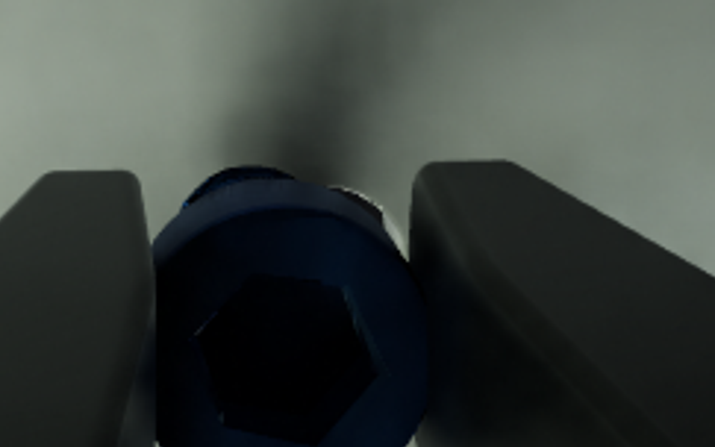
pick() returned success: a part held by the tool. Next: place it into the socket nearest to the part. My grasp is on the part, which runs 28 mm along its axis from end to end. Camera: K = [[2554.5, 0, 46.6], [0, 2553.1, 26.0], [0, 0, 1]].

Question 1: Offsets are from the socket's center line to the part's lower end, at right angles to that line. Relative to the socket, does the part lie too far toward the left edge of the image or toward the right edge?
It lies too far toward the left edge.
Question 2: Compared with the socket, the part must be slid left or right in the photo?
Right
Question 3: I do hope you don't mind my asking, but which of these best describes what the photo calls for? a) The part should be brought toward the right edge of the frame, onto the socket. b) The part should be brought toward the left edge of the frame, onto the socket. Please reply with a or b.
a
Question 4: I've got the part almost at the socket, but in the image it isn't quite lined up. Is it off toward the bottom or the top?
top
